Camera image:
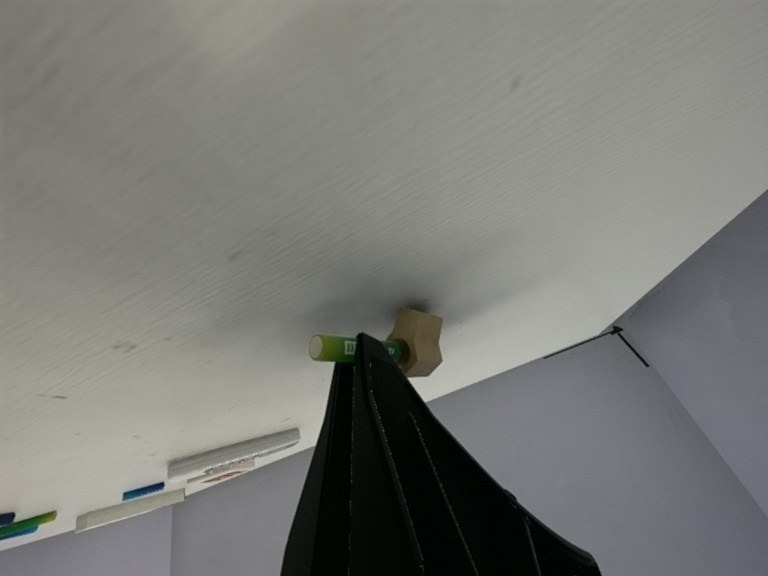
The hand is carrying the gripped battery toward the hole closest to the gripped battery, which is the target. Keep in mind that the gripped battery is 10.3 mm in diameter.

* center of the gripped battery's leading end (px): (394, 352)
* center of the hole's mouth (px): (397, 352)
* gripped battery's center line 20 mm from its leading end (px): (363, 350)
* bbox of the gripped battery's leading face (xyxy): [387, 342, 402, 363]
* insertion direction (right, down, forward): [0.62, 0.20, 0.76]
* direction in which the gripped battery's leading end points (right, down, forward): [0.68, 0.20, 0.70]
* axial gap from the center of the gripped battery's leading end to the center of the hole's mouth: 3.4 mm
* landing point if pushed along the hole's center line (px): (398, 352)

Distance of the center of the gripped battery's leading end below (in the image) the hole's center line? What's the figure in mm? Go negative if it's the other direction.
-0.1

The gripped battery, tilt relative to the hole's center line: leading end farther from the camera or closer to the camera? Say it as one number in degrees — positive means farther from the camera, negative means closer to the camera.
-5

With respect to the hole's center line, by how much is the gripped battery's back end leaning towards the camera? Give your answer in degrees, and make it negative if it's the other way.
-5
